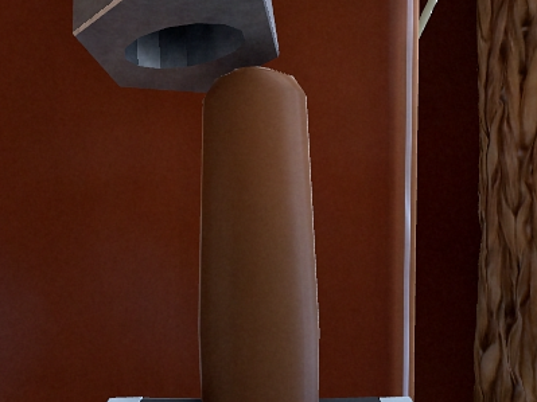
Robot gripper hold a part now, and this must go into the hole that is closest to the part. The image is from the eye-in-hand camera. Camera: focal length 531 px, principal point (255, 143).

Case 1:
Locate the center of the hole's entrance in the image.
(183, 47)
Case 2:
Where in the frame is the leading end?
(253, 74)
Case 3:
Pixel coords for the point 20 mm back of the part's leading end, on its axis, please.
(255, 200)
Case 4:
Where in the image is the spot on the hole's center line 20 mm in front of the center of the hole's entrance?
(191, 168)
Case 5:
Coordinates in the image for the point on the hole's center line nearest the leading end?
(184, 66)
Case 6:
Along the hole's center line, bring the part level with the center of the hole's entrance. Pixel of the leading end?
(251, 56)
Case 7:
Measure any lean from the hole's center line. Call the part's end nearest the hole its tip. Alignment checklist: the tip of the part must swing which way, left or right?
left
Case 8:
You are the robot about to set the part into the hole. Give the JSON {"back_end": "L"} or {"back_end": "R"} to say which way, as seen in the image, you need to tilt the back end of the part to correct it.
{"back_end": "R"}
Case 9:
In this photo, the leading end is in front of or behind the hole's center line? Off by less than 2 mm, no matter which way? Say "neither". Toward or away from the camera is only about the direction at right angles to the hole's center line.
Behind
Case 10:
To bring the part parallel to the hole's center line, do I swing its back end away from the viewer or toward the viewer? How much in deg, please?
16 degrees toward
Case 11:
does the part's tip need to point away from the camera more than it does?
yes
